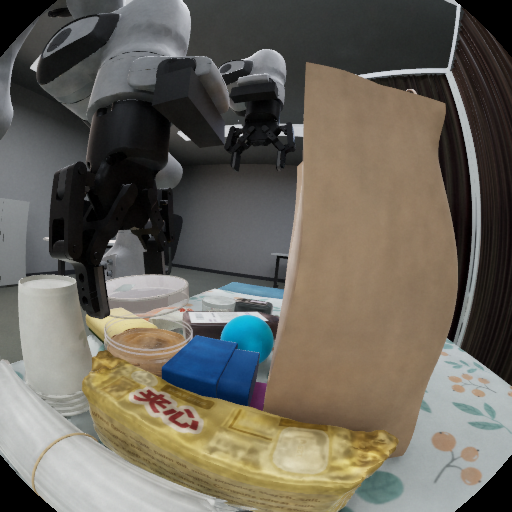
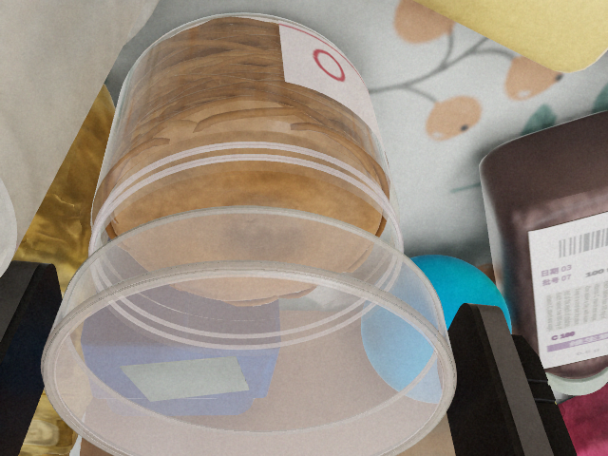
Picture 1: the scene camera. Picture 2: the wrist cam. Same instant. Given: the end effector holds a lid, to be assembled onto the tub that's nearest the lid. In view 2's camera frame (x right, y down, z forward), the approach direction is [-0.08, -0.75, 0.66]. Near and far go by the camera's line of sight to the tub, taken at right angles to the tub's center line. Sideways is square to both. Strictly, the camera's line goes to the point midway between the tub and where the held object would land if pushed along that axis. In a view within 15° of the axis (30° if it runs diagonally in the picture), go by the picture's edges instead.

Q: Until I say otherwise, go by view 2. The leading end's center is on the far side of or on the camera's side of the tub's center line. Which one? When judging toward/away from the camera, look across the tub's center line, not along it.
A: camera's side
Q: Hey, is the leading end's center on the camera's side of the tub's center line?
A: yes
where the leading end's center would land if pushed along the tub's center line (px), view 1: (143, 326)
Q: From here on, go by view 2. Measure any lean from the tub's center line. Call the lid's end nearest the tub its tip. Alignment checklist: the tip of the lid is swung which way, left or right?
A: right
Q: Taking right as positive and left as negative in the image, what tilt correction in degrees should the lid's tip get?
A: -4.3°
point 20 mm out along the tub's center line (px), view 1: (147, 306)
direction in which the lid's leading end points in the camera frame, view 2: [-0.01, -0.69, 0.73]
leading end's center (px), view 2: (256, 344)
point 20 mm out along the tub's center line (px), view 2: (252, 341)
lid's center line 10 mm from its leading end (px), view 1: (141, 289)
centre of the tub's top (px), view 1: (148, 328)
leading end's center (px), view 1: (142, 300)
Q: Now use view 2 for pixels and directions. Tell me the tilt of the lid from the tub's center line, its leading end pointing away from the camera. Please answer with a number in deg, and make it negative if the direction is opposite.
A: 5.1
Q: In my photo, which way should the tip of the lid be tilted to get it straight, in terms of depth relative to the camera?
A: Toward the camera
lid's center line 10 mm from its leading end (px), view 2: (253, 384)
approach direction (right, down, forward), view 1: [-0.10, 0.99, 0.05]
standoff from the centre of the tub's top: 2.42 cm
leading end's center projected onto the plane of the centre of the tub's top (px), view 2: (253, 260)
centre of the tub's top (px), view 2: (251, 273)
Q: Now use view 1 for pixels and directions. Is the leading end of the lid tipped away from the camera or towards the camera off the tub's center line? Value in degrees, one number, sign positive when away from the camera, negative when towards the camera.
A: 1.4
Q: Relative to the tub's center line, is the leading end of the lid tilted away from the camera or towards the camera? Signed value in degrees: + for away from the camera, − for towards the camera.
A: 1.4
